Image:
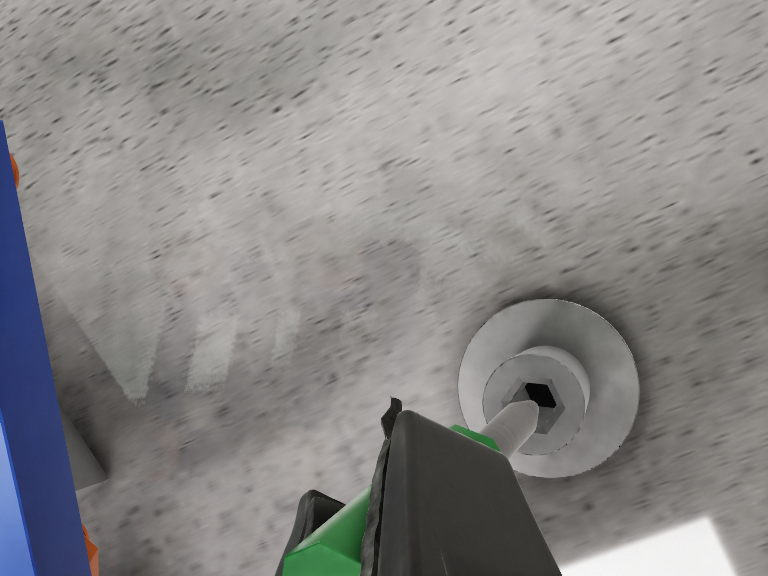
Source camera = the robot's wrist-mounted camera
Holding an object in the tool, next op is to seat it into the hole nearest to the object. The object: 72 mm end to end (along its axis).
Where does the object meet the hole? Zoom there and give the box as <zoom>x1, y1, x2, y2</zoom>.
<zoom>460, 340, 580, 460</zoom>
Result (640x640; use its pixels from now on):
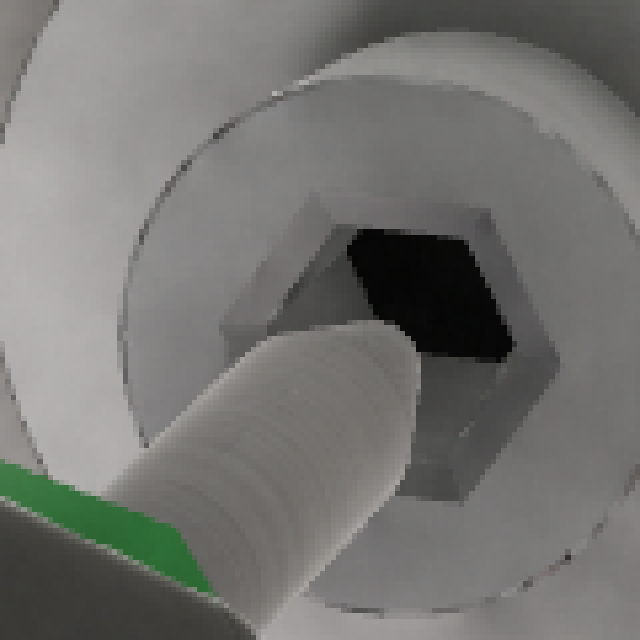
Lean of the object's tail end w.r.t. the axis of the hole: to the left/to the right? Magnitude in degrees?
14 degrees left
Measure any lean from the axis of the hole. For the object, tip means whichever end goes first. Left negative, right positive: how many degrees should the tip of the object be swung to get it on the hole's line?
-14°
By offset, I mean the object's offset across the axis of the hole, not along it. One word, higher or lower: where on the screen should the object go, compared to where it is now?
lower
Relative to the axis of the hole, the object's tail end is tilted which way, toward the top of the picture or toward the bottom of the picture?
Down
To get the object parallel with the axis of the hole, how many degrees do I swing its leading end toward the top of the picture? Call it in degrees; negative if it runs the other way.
-13
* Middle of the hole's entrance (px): (389, 346)
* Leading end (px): (382, 358)
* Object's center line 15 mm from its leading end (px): (234, 508)
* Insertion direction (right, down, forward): [0.27, 0.02, 0.96]
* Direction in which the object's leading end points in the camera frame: [0.49, -0.22, 0.84]
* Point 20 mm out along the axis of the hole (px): (335, 414)
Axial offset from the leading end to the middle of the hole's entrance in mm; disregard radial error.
Unclear from nearly end-on: roughly 0 to 19 mm. A look from the side would settle it.
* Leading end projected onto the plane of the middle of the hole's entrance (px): (420, 310)
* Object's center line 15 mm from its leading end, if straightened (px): (338, 414)
